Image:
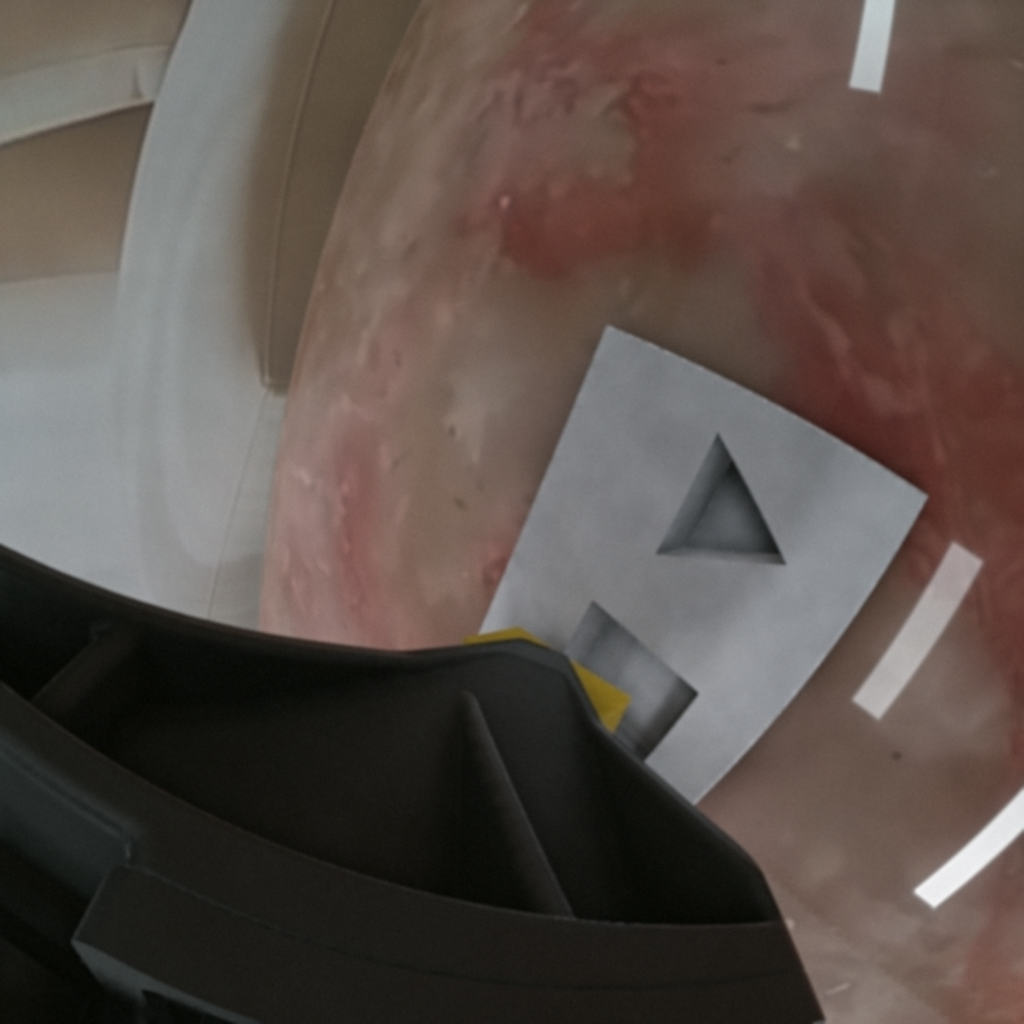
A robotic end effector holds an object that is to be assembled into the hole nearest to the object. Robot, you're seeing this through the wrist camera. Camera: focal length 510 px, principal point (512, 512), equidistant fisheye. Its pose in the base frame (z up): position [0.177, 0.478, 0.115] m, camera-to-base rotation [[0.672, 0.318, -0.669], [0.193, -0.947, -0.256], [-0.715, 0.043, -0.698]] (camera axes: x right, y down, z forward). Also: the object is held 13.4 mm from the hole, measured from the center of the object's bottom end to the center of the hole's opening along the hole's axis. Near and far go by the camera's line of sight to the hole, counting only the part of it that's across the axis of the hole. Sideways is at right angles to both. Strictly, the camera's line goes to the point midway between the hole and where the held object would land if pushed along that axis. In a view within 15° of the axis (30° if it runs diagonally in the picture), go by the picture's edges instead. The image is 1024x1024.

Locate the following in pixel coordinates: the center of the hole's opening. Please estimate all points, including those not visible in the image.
(610, 695)

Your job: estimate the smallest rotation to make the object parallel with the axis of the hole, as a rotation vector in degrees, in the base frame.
[8, -7, 0]

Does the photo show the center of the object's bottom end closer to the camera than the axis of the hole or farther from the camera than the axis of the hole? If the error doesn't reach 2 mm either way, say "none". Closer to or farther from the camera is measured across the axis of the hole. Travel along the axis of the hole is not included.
Farther

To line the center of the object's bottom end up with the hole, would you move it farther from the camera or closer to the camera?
Closer

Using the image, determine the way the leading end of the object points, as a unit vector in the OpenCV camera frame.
[0.59, 0.06, 0.80]

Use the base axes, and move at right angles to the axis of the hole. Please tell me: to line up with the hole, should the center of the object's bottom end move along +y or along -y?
+y

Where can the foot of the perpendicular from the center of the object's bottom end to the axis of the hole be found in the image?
(575, 714)

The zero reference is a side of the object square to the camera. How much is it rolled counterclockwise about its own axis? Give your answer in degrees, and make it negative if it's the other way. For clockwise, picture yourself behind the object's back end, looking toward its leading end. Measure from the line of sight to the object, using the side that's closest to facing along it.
33

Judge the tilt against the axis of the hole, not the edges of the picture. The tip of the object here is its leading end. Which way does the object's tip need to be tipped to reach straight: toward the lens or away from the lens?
Toward the lens, by 11°.

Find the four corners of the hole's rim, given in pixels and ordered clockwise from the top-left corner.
(592, 599), (699, 693), (625, 783), (539, 694)

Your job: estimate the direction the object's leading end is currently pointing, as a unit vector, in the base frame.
[-0.12, -0.15, -0.98]

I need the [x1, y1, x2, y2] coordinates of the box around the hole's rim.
[539, 599, 699, 783]

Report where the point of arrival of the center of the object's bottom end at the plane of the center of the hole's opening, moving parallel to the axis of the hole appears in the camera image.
(582, 699)

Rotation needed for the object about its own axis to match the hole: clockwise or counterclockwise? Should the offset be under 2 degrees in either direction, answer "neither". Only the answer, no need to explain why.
Clockwise

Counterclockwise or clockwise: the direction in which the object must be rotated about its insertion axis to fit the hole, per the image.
clockwise
